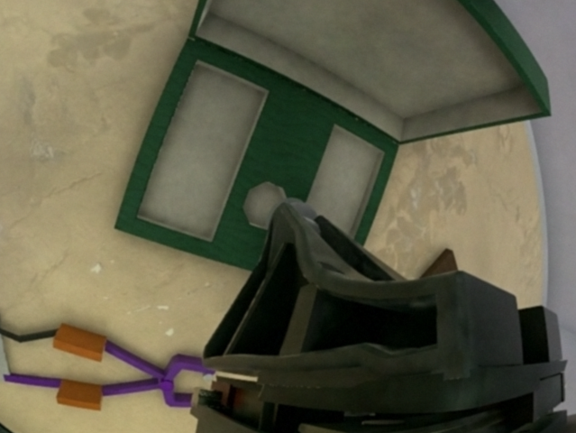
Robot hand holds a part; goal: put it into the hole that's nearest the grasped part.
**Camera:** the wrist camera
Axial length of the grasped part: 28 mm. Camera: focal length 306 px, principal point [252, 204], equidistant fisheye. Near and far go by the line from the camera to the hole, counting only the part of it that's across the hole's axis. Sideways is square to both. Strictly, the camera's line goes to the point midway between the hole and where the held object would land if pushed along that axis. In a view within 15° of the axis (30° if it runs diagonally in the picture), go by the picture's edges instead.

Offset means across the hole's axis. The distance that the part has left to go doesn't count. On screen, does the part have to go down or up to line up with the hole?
Up
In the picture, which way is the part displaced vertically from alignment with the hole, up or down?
Down
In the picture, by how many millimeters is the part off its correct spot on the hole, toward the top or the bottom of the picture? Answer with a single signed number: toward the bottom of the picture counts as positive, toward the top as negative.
+1 mm
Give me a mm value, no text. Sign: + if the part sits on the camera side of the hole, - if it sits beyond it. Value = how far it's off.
-4
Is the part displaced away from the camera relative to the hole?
Yes
